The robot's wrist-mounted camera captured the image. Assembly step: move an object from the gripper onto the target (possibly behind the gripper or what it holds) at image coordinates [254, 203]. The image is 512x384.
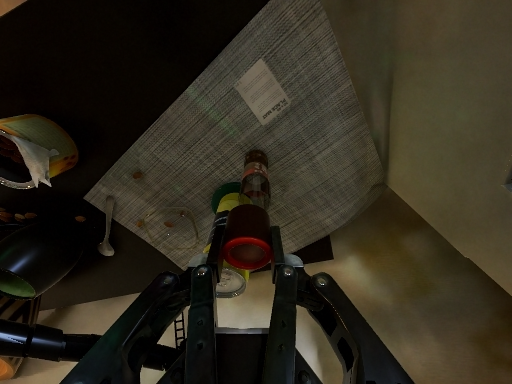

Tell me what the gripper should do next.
Tilt the object's back end 4° toward the camera, pivoting on its leading end. Shift the object 4.0 mm right and 3.6 mm toward the camera. Then slide it straight on.

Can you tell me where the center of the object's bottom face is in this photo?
(248, 220)

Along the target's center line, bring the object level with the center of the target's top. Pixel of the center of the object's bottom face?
(249, 206)

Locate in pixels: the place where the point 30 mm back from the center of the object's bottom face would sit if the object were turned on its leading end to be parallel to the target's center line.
(245, 246)
